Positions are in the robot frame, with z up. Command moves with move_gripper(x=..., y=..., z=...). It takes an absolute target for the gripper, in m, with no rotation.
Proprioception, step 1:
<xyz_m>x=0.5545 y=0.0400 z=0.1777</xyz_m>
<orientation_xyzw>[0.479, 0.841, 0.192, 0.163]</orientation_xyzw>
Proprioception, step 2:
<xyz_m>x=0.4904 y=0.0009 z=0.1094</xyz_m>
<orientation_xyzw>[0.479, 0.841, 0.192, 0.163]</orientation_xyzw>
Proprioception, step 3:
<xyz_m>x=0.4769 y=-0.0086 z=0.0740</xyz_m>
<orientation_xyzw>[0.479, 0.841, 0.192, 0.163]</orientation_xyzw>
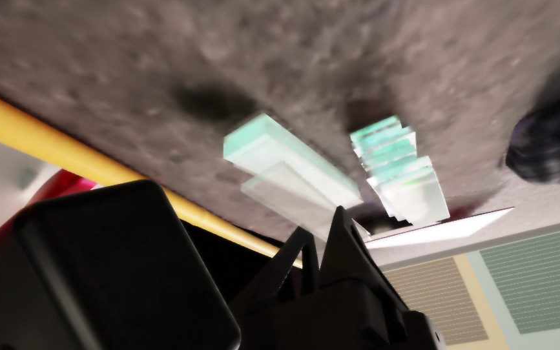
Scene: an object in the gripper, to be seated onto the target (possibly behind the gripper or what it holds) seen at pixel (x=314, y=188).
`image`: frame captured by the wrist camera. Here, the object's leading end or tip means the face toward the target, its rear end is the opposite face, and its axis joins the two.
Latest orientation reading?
[0.479, 0.841, 0.192, 0.163]
